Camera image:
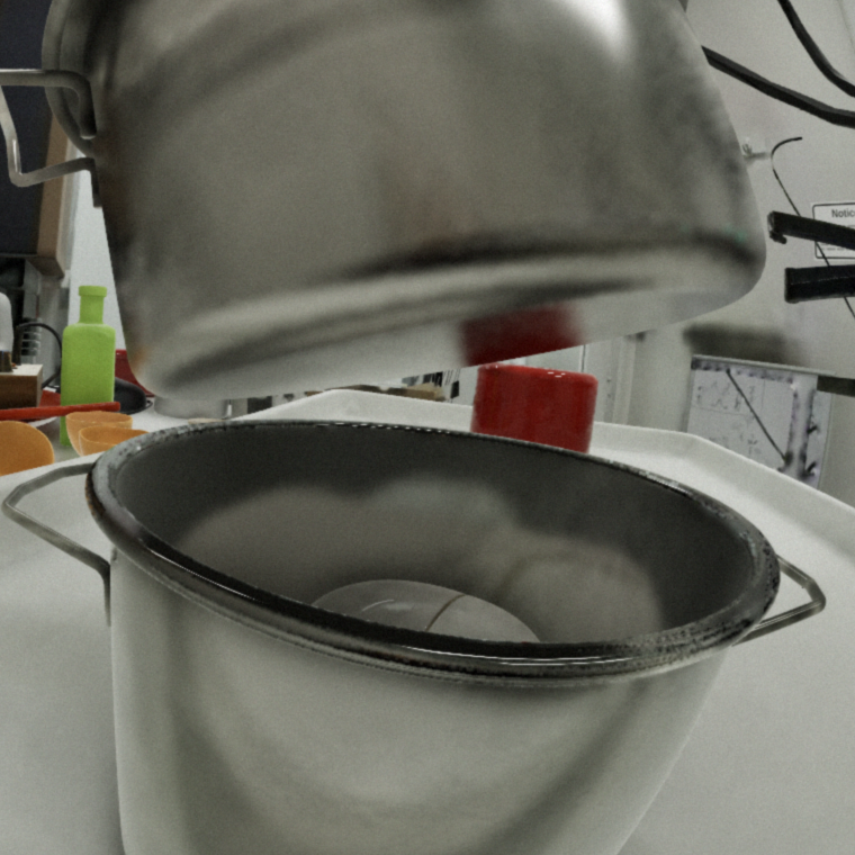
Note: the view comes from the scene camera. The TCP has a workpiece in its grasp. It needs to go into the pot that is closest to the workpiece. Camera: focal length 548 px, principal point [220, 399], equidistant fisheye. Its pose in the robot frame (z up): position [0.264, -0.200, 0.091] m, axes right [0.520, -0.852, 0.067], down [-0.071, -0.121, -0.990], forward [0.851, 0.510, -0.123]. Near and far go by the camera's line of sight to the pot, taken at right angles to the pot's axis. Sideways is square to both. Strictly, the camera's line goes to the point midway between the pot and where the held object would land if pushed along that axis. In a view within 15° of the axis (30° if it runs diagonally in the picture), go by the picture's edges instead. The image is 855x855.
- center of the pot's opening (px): [442, 476]
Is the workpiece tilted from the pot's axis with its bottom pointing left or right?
right
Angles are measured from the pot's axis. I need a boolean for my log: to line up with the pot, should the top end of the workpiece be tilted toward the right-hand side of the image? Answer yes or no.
yes
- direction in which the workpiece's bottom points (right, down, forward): [0.15, 0.99, -0.06]
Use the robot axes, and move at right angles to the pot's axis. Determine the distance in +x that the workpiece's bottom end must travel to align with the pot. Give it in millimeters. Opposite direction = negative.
1.6
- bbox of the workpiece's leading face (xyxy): [147, 280, 762, 404]
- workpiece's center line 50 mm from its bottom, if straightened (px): [458, 26]
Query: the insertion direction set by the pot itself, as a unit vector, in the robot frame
[0.00, 0.00, -1.00]
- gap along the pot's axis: 17.0 mm
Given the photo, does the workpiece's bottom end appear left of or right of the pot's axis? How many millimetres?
right, 0.2 mm
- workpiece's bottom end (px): [458, 356]
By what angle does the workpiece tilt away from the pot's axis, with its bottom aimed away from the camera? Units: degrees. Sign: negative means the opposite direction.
-4.3
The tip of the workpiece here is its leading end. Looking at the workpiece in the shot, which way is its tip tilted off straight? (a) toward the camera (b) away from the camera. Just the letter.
a
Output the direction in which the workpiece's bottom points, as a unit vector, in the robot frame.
[-0.04, -0.27, -0.96]
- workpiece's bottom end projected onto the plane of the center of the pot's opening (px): [443, 479]
